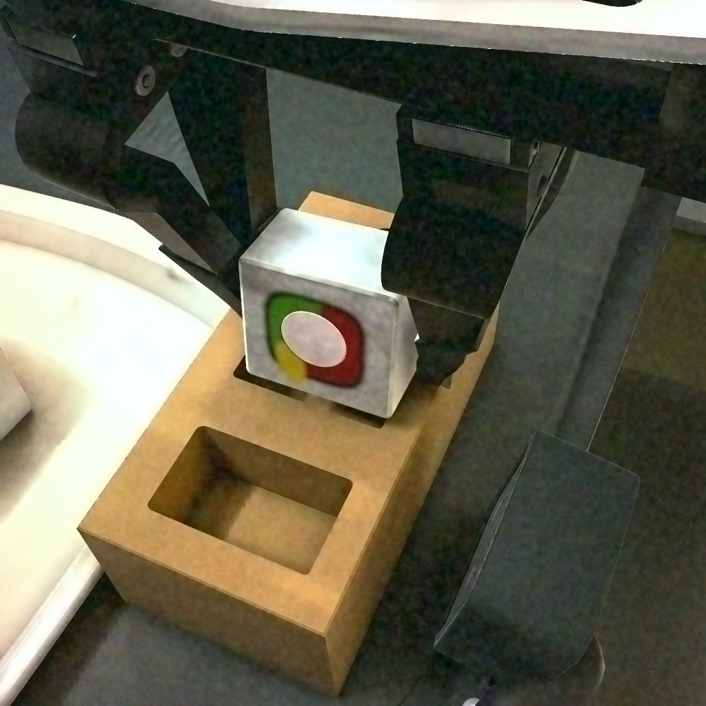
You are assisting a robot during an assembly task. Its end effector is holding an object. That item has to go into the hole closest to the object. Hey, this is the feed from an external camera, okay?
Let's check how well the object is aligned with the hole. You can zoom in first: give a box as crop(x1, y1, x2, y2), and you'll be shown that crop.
crop(160, 200, 500, 540)
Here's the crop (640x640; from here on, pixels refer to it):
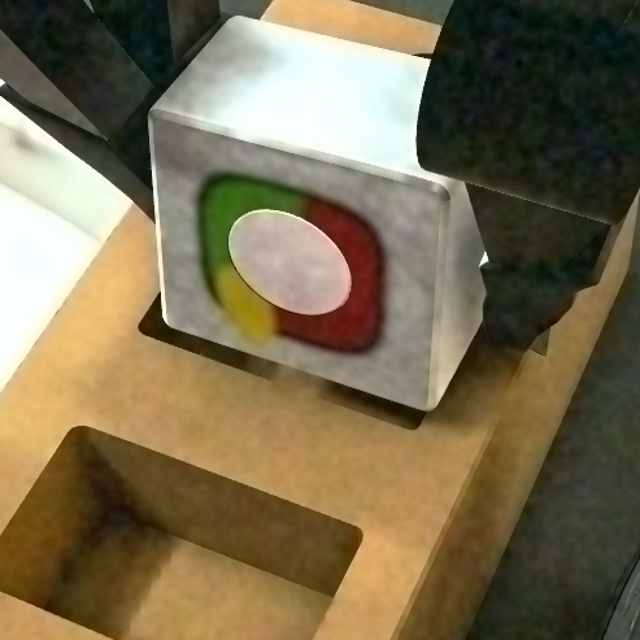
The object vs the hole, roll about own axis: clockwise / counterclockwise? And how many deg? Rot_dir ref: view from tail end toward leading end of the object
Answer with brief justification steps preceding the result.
Across its leading end, its midline runs from (198,277) to (464,361)
Matched to the hole, that would run from (200,275) to (463,362)
So it's rolled about 1° counterclockwise
=> 1° counterclockwise
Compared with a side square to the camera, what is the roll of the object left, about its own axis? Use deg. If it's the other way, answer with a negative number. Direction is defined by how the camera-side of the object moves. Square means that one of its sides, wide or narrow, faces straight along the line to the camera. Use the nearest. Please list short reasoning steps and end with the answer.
Across its leading end, its midline runs from (198,277) to (464,361)
Square to the camera, that would run from (182,317) to (473,318)
So it's rolled about 24° left
=> 24
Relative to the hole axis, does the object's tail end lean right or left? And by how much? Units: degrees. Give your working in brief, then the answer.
Leading end at (328,318)
30 mm back along its center line: (329,134)
If it were straight, that would be at (313,160)
The difference has a component of 18.9 px right
At about 8.68 px/mm, that's 18.9 / 8.68 = 2.2 mm
Its tail end leans asin(2.2 / 30) = 4° that way, so its leading end points left
=> 4° right
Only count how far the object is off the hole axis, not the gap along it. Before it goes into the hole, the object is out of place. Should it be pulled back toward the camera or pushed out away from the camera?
Pushed out
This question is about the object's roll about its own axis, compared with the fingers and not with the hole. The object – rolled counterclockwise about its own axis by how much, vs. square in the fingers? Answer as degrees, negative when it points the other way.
4
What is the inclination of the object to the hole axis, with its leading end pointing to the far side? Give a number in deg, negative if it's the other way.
-8
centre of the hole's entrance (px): (311,310)
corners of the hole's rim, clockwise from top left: (218,202), (488,289), (416,432), (133,332)
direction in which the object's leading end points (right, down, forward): [-0.02, 0.72, 0.69]
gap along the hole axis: 2.8 mm
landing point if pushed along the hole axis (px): (329,330)
